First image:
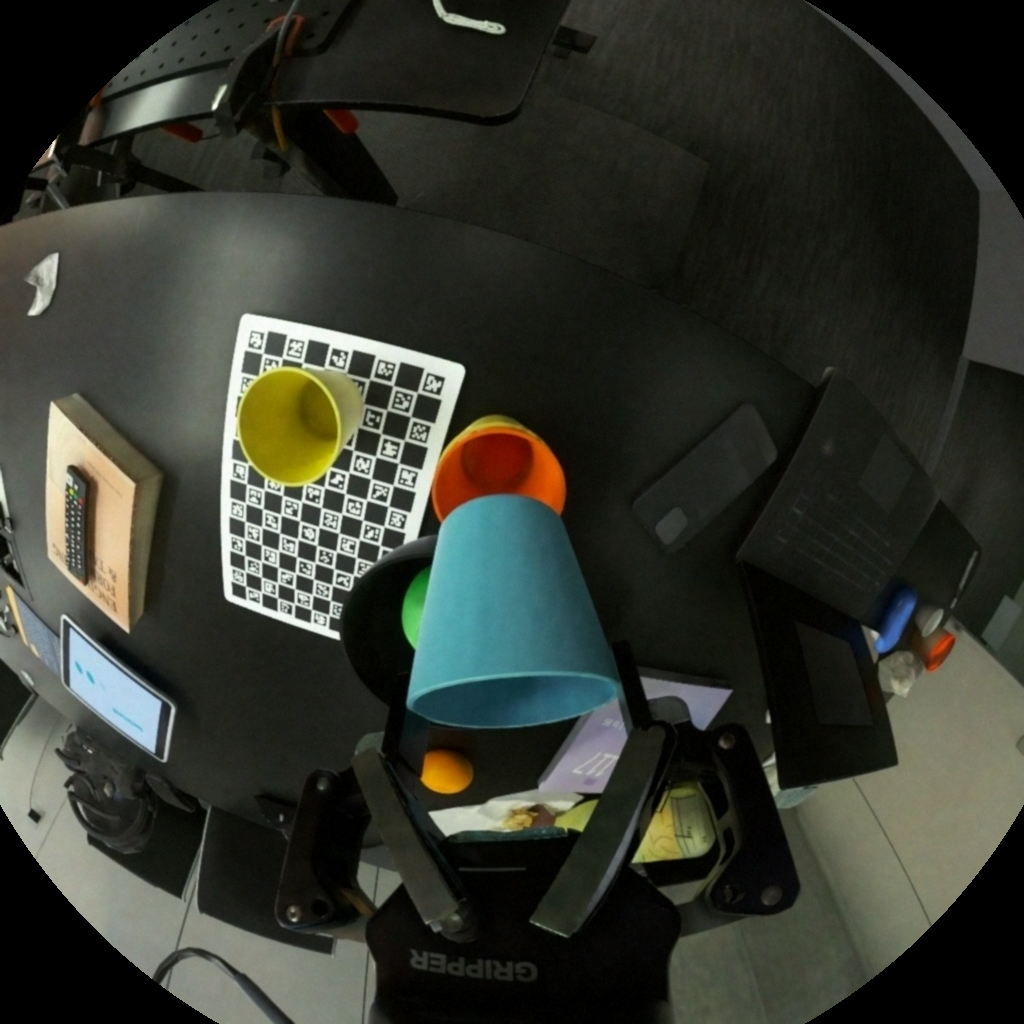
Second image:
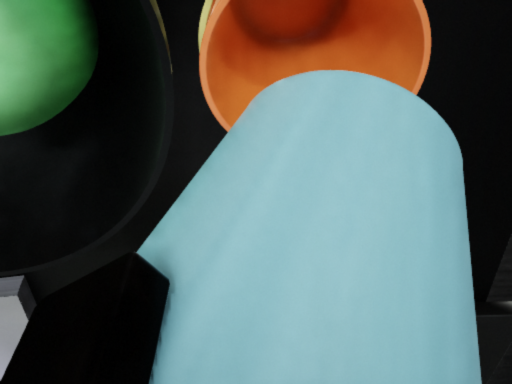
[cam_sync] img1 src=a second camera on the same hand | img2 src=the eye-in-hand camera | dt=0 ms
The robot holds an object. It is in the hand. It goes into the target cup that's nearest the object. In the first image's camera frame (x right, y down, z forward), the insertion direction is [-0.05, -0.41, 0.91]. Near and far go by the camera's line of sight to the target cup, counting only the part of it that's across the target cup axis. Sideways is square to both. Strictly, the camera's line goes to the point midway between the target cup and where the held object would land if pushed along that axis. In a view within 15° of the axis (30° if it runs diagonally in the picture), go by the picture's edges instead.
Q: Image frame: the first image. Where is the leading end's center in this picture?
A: (501, 534)
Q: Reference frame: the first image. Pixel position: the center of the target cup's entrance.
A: (499, 494)
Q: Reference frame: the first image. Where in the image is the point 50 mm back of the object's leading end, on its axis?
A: (509, 633)
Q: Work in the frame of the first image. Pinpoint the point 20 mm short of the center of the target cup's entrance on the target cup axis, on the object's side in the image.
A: (499, 508)
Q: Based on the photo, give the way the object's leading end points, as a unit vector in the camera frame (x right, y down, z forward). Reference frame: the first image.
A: [-0.07, -0.75, 0.66]
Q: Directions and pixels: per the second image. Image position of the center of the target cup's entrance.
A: (315, 68)
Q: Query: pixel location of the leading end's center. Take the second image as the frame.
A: (345, 158)
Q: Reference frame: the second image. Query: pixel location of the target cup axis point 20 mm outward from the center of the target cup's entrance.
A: (325, 98)
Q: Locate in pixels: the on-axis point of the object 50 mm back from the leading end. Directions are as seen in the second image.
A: (293, 328)
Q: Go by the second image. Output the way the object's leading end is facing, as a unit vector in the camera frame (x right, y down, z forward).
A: [0.32, -0.74, 0.60]
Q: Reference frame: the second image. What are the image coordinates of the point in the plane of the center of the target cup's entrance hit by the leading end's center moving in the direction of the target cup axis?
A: (315, 69)
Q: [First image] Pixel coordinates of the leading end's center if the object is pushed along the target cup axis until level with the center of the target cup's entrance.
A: (499, 494)
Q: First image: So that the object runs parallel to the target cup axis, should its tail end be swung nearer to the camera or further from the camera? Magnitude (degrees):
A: Nearer, 24°
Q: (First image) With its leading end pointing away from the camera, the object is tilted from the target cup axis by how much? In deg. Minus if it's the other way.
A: -24
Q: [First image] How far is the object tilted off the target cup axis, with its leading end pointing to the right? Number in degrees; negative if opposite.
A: -1
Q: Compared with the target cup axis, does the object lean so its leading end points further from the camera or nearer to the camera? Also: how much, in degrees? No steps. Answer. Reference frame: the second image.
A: Nearer, 2°
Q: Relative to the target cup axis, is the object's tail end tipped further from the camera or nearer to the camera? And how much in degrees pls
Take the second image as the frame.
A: Further, 2°
